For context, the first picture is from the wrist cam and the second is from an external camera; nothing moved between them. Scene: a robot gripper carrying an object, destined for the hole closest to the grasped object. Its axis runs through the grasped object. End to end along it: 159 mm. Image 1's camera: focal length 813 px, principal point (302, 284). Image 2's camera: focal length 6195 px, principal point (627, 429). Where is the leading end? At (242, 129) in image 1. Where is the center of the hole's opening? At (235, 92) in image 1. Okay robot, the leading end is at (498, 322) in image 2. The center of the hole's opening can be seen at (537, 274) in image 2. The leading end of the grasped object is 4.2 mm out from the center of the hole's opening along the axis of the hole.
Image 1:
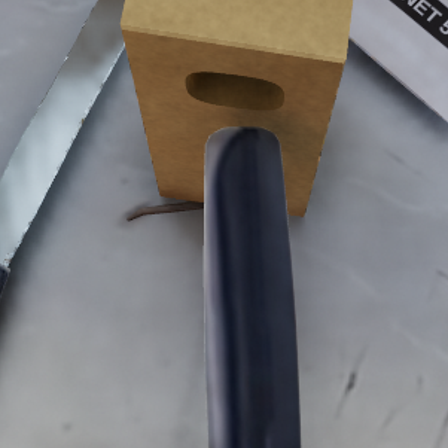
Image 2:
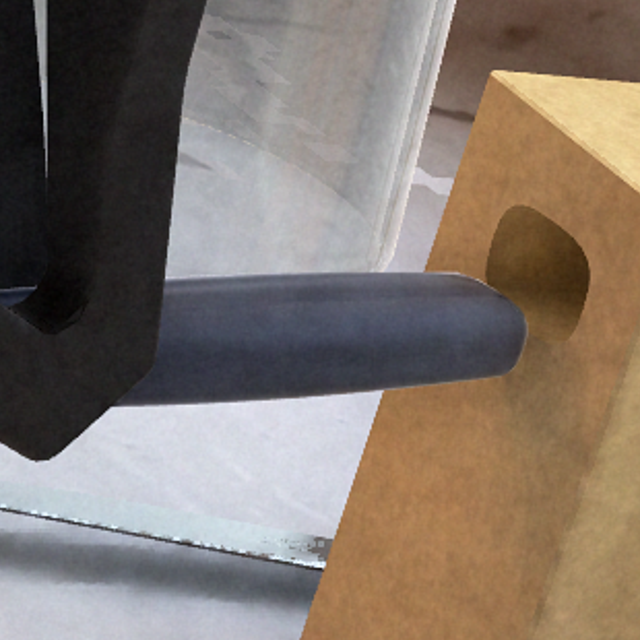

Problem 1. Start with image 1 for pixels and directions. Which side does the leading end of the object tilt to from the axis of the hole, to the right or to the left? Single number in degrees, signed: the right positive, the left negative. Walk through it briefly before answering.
Leading end at (242, 129)
30 mm back along its center line: (249, 308)
If it were straight, that would be at (215, 305)
The difference has a component of 33.7 px to the right
At about 6.48 px/mm, that's 33.7 / 6.48 = 5.2 mm
Its tail end leans asin(5.2 / 30) = 10° that way, so its leading end points to the left
Answer: -10
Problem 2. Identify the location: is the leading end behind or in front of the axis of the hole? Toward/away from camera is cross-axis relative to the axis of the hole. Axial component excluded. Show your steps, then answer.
Image 1: leading end at (242, 129), hole at (235, 92)
Image 2: leading end at (498, 322), hole at (537, 274)
Let g be the gap along the axis, d the offset away from image 1's camera, and s the offset to the right in image 1
s ≈ 2.1 mm
In image 1 it looks 5.7 mm out along the axis: 0.88 g + 0.47 d = 5.7
In image 2 it looks 4.8 mm across the axis (down is positive): 0.89 d + 0.46 s = 4.8
Solving: g = 4.2 mm, d = 4.3 mm
Answer: behind
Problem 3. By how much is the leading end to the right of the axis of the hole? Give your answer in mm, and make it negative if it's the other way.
2.1
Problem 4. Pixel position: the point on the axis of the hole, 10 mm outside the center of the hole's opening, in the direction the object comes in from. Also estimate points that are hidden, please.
(226, 149)
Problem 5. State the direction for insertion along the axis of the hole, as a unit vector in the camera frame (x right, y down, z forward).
[0.12, -0.96, 0.26]
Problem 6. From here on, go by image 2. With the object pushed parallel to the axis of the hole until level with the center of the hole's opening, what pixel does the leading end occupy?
(533, 324)
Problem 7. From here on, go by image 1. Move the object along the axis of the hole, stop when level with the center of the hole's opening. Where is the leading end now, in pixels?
(245, 106)
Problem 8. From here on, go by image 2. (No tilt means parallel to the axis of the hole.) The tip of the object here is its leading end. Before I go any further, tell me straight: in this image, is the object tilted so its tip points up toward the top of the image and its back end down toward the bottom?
Yes
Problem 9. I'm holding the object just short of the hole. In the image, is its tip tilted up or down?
Up
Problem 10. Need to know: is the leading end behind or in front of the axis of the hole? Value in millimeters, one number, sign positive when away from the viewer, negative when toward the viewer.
0.2
